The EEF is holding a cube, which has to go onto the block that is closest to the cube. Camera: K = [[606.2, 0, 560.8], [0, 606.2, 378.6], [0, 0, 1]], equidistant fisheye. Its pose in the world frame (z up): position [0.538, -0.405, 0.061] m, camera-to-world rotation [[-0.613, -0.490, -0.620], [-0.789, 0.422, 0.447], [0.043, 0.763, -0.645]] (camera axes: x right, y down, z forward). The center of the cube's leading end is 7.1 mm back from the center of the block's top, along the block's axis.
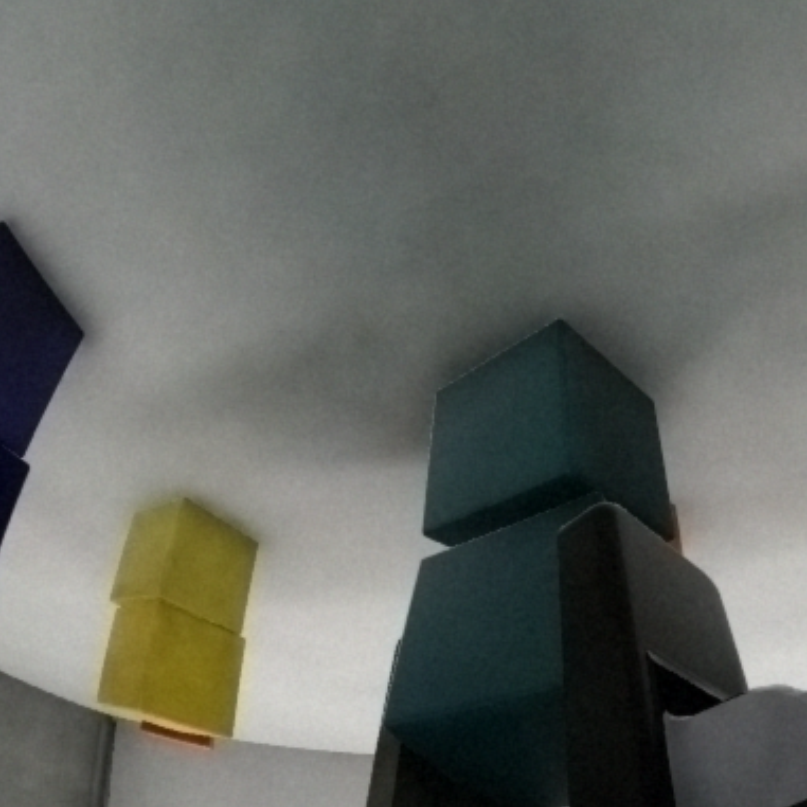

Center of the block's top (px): (551, 541)
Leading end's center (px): (552, 589)
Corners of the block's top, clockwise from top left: (417, 536), (569, 472), (679, 540), (538, 587)
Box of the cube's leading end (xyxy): [418, 486, 677, 665]
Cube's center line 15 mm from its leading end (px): (552, 682)
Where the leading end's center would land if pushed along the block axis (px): (551, 541)
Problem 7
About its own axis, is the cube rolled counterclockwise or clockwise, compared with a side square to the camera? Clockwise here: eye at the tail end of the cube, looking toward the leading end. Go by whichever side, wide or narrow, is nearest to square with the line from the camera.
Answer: Counterclockwise
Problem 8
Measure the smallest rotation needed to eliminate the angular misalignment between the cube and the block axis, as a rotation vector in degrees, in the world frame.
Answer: [-13, -19, 0]
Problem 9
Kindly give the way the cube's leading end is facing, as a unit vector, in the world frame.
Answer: [-0.33, 0.22, -0.92]
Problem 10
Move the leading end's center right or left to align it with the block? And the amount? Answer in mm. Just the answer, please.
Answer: Right, 0.1 mm
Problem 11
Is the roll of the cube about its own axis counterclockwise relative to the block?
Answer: No
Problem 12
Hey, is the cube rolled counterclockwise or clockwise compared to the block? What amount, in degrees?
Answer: Clockwise, 11.3 deg
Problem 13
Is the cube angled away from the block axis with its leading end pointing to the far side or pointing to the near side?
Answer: Far side
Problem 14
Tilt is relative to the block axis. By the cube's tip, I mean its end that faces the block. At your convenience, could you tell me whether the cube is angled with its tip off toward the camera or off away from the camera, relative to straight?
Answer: Away
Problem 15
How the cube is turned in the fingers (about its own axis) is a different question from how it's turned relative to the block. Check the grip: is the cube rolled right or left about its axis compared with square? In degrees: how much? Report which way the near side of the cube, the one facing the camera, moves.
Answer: Right, 14.9 deg
